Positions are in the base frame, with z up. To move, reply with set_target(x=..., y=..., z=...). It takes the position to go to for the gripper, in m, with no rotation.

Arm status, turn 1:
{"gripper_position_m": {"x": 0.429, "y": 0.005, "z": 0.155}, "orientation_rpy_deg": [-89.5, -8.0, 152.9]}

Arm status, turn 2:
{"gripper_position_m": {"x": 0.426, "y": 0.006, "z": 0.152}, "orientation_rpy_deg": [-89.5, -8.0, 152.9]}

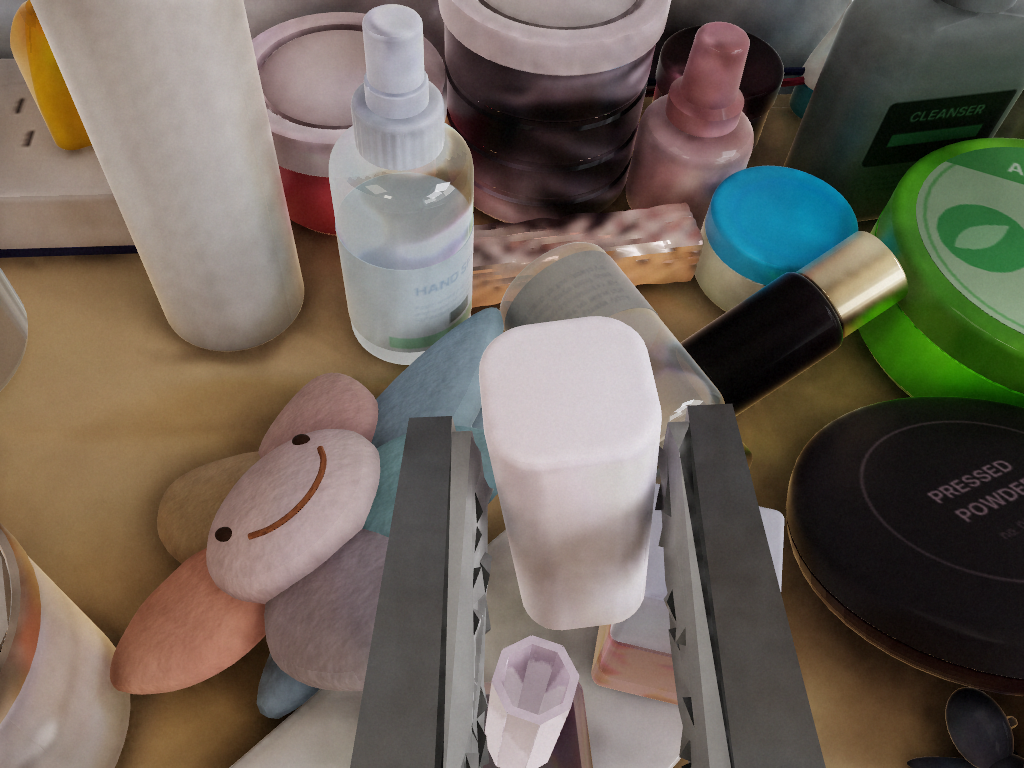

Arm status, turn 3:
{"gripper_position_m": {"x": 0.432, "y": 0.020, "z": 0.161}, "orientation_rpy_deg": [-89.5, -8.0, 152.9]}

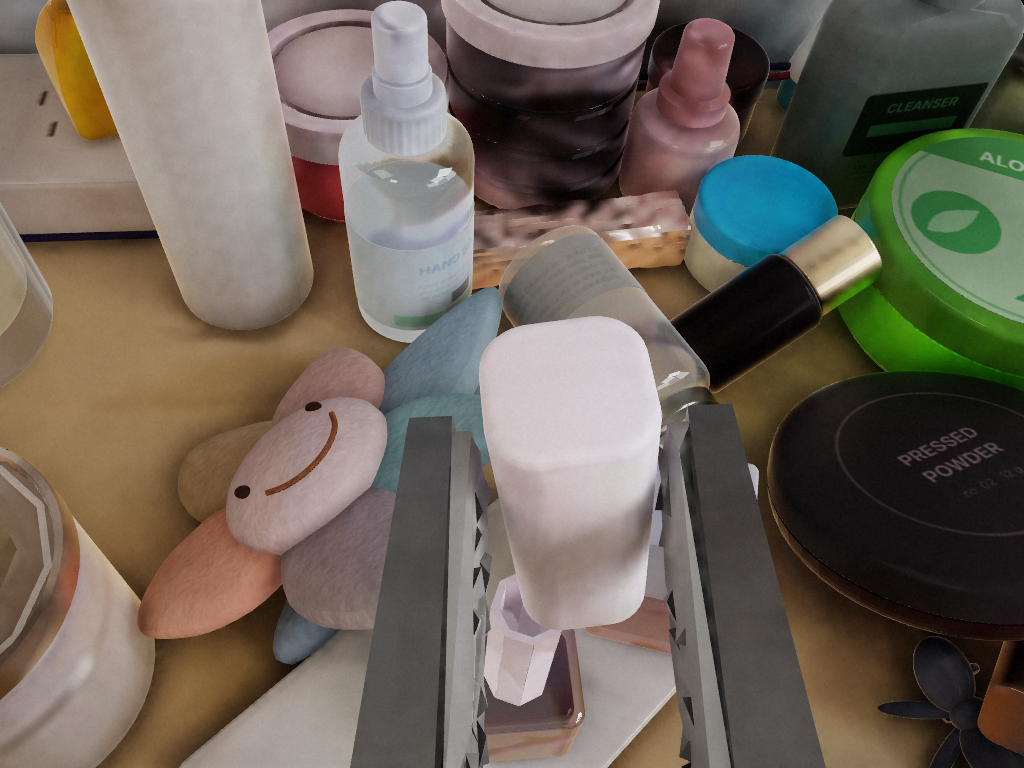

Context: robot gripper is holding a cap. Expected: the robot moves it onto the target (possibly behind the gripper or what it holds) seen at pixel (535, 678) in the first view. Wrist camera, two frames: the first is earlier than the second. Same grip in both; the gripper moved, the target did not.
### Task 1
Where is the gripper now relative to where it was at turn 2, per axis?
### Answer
{"x": 0.006, "y": 0.014, "z": 0.009}
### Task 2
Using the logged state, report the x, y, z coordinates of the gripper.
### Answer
{"x": 0.432, "y": 0.020, "z": 0.161}
